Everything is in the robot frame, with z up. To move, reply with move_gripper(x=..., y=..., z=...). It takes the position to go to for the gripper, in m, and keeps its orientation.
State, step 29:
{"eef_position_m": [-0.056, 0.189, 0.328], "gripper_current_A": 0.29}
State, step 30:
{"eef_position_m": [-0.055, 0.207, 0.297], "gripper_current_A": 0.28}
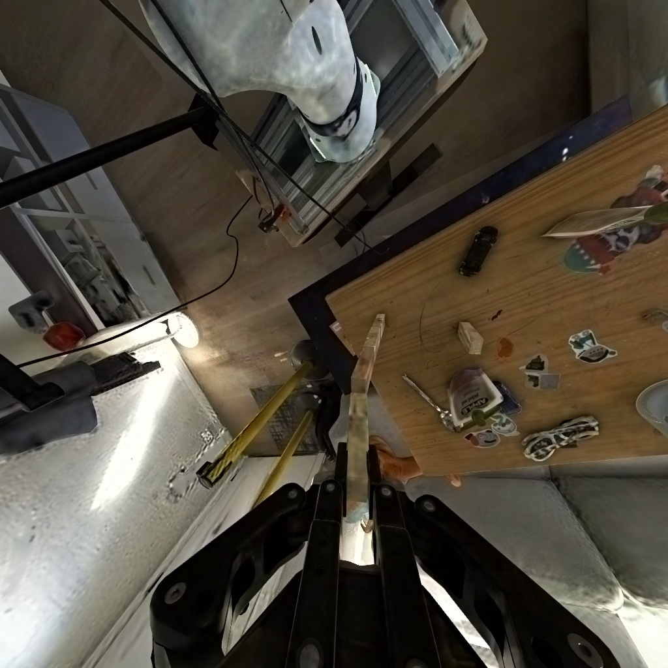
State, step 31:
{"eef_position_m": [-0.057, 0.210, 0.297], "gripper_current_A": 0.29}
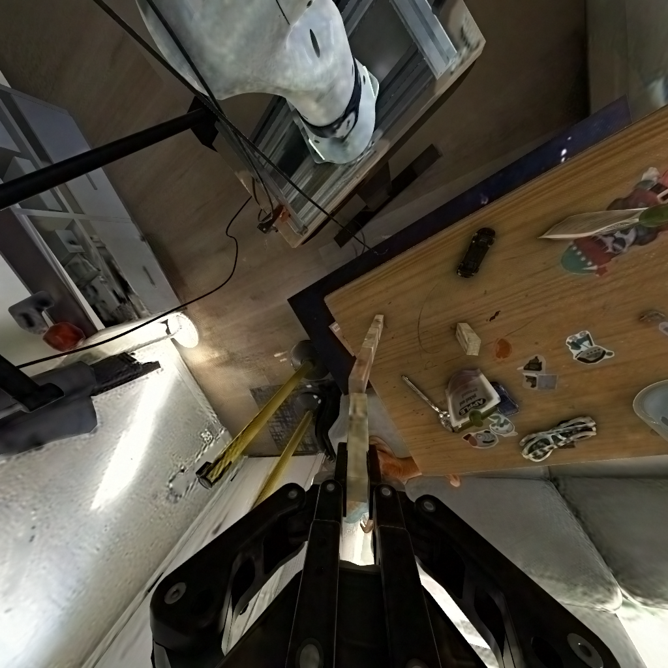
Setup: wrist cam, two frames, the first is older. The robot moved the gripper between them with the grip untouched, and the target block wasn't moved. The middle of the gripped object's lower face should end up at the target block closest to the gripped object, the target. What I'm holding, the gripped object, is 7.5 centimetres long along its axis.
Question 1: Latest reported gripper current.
0.29 A
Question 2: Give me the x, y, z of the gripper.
[-0.057, 0.210, 0.297]
